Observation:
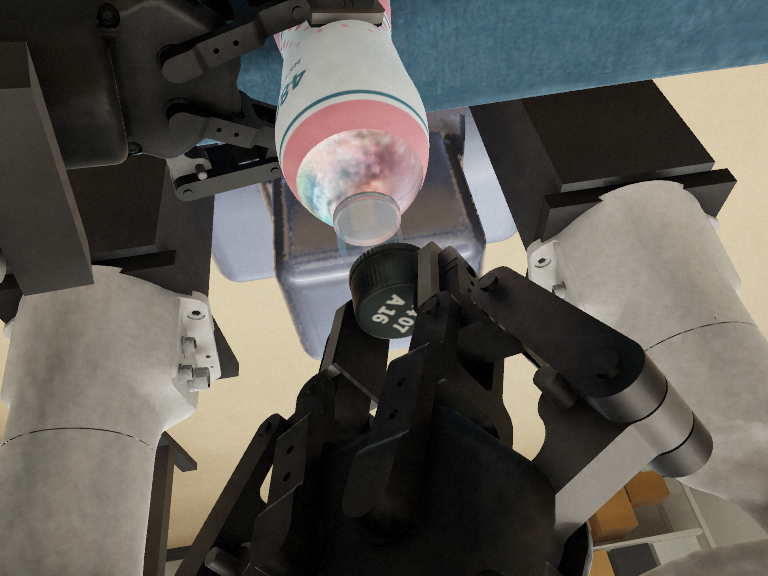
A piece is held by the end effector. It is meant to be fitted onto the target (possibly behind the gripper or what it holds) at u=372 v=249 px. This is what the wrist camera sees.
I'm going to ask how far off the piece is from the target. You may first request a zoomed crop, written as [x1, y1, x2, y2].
[320, 170, 500, 350]
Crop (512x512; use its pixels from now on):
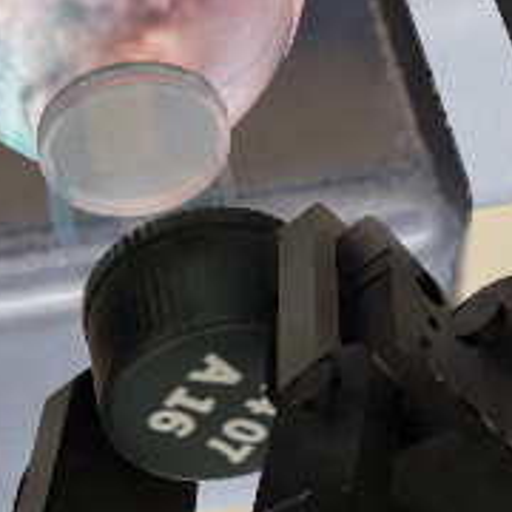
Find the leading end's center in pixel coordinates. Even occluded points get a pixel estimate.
[202, 297]
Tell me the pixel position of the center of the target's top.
[148, 225]
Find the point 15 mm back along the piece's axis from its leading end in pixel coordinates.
[222, 384]
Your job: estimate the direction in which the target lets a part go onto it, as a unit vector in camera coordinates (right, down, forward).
[-0.14, -0.79, 0.60]
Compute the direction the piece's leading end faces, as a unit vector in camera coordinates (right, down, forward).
[-0.15, -0.72, 0.68]
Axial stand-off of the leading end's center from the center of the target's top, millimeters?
13.8 mm
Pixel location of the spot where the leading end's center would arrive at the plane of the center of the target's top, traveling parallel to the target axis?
[187, 216]
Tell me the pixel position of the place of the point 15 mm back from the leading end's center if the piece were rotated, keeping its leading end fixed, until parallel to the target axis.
[221, 393]
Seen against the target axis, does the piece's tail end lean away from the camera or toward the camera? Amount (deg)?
toward, 6.1°
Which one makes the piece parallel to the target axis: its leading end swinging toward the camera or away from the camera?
toward
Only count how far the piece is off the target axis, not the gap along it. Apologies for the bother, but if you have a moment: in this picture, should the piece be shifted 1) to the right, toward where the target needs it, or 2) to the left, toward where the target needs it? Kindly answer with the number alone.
2
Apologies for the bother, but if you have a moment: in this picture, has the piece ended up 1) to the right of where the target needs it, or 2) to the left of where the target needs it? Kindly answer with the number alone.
1
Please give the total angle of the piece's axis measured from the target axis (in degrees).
6.2°
